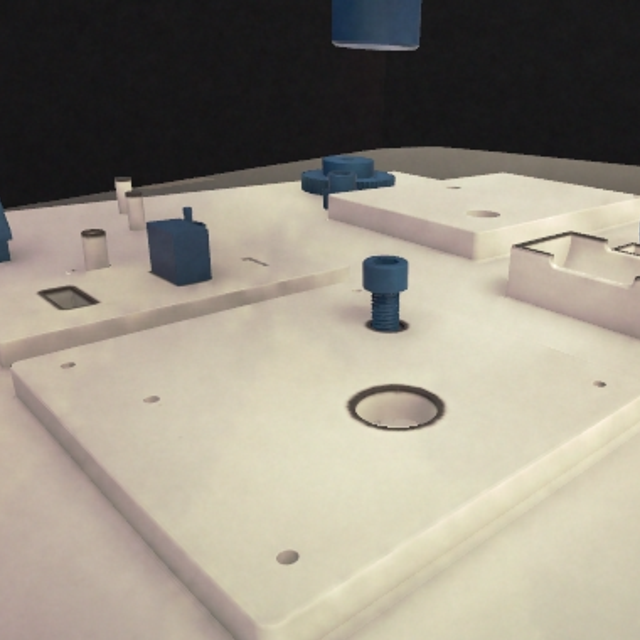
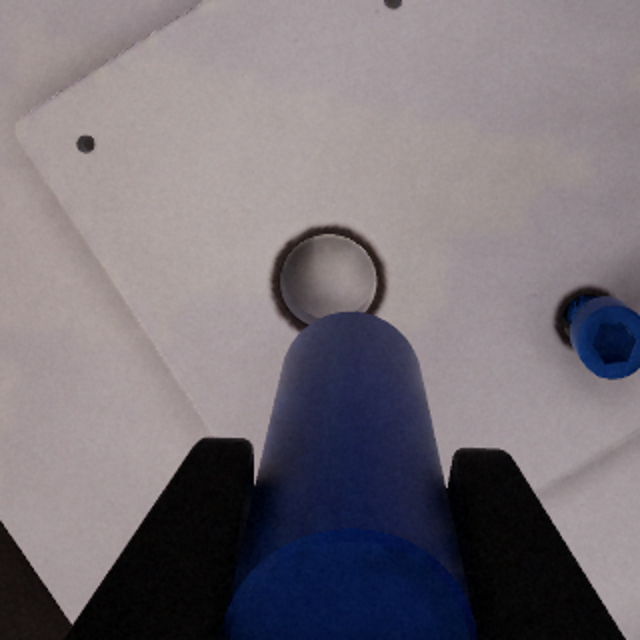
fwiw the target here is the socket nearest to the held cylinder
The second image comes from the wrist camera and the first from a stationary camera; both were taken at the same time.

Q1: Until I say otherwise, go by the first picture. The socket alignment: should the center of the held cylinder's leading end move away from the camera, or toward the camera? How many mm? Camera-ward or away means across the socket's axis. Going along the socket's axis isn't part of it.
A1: Toward, 3.4 mm

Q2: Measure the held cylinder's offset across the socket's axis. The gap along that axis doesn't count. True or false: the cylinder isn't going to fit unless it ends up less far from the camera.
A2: True
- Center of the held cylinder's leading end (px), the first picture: [375, 48]
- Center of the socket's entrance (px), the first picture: [396, 406]
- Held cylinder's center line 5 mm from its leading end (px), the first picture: [376, 18]
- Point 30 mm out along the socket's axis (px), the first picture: [400, 275]
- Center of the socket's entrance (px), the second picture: [328, 282]
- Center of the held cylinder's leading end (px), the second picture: [351, 380]
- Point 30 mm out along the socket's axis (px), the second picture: [323, 324]
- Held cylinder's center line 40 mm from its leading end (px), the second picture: [352, 575]
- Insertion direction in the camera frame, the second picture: [-0.03, -0.09, 1.00]
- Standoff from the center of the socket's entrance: 72.0 mm
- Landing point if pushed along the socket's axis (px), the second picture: [352, 257]
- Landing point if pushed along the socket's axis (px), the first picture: [371, 398]
